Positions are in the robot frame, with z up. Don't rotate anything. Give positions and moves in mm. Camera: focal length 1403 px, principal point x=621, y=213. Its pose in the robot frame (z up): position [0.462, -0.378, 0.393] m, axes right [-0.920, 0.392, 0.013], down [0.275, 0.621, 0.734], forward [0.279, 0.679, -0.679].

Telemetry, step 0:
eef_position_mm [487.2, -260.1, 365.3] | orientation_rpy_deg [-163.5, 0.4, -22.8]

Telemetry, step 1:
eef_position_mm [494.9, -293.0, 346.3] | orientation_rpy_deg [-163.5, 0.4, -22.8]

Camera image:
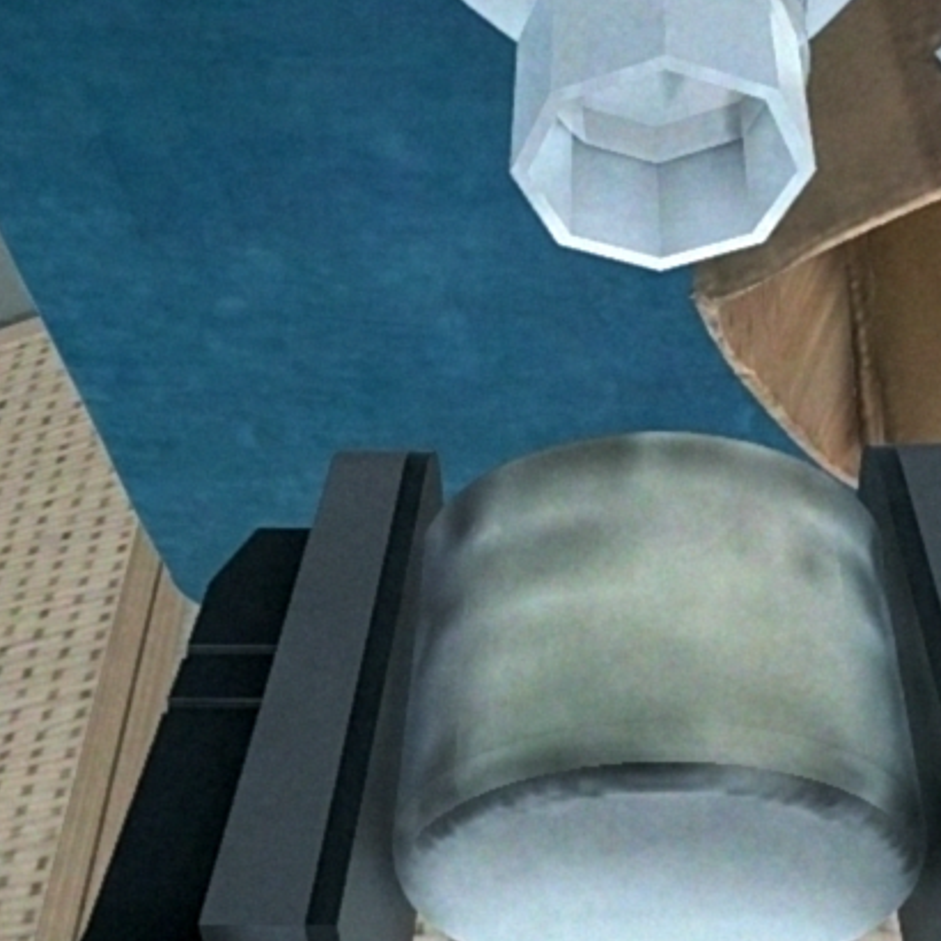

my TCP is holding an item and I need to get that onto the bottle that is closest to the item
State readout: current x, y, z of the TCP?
[494.9, -293.0, 346.3]
